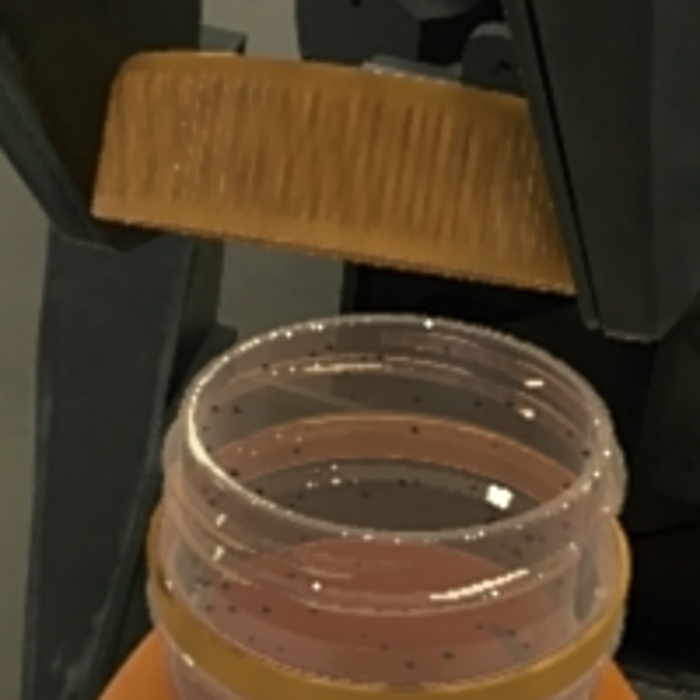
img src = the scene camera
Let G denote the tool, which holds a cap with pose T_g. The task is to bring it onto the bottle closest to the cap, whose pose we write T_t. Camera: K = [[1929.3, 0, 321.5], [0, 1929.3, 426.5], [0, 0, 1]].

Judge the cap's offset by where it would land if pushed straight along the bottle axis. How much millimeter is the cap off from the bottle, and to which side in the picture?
3.7 mm to the left
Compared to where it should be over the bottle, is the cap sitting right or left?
left
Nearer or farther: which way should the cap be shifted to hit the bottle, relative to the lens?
Nearer
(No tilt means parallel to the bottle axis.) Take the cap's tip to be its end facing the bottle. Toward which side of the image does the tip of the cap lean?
Left
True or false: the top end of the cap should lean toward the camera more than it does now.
True
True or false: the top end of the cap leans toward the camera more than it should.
False
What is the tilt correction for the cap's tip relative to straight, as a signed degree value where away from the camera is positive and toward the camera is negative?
+27.7°
